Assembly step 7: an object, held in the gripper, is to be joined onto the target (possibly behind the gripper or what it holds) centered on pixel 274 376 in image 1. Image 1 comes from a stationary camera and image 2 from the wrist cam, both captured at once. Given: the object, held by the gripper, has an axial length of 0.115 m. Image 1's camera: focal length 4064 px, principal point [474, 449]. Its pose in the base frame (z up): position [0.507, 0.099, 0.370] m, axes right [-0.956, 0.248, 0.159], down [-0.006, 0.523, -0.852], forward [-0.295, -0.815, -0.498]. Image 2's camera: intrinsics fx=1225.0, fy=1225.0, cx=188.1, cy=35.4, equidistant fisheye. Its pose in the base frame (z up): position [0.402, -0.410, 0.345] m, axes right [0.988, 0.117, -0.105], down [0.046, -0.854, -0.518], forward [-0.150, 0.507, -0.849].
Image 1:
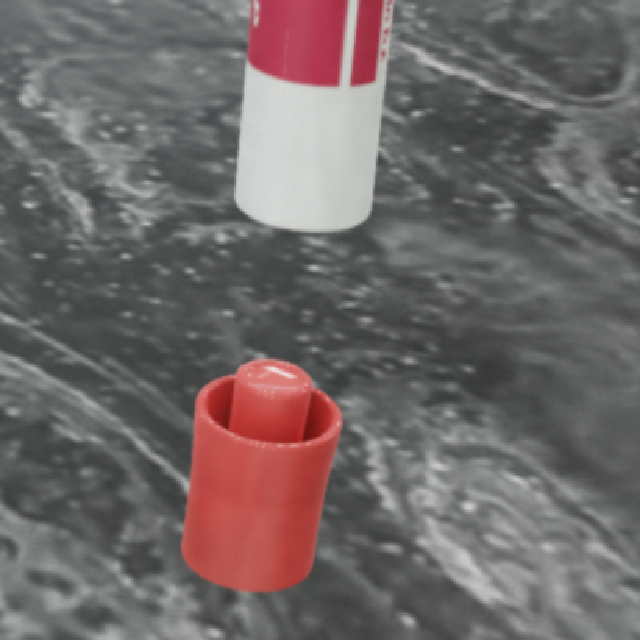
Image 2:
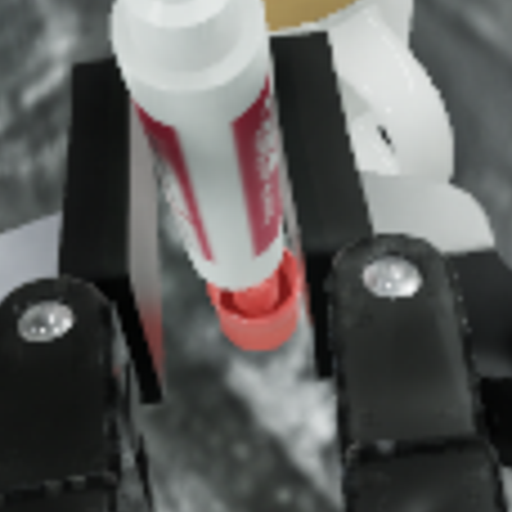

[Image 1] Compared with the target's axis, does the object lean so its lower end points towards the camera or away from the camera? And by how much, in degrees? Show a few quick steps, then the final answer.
If it were straight, the object would be seen about 63° from end-on
It's seen about 69° from end-on
Its top leans 69 - 63 = 6° away from the camera, so its lower end points towards the camera
Final answer: 6° towards

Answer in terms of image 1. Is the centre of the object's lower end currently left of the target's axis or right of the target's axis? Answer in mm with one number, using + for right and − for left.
0.2

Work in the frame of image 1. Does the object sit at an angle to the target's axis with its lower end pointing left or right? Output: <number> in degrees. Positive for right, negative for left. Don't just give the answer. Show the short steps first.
Lower end at [302, 208]
20 mm back along its center line: [317, 55]
If it were straight, that would be at [325, 62]
The difference has a component of 8.8 px left
At about 8.25 px/mm, that's 8.8 / 8.25 = 1.1 mm
Its top leans asin(1.1 / 20) = 3° that way, so its lower end points right
Final answer: 3

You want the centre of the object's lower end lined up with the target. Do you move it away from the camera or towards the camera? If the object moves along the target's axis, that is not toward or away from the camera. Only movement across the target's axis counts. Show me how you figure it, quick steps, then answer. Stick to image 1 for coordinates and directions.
Image 1: lower end at [302, 208], target at [274, 376]
Image 2: lower end at [236, 244], target at [252, 270]
Let g be the gap along the axis, d the offset away from image 1's camera, and s the offset to the right in image 1
s ≈ 0.2 mm
In image 1 it looks 21.1 mm out along the axis: 0.87 g + 0.49 d = 21.1
In image 2 it looks 5.0 mm out along the axis: 0.35 g - 0.8 d + 0.48 s = 5.0
Solving: g = 22.2 mm, d = 3.6 mm
Final answer: towards

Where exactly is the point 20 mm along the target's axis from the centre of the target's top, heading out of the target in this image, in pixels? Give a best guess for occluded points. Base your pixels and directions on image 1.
[296, 236]

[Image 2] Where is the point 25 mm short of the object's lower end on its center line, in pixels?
[227, 203]

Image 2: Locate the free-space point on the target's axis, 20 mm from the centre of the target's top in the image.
[245, 232]

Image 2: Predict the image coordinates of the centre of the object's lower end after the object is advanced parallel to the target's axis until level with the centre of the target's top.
[244, 286]

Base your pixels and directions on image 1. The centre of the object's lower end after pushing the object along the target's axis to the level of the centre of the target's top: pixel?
[278, 363]

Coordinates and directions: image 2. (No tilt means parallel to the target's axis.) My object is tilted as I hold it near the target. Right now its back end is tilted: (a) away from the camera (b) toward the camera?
b

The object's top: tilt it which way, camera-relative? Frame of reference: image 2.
Away from the camera.
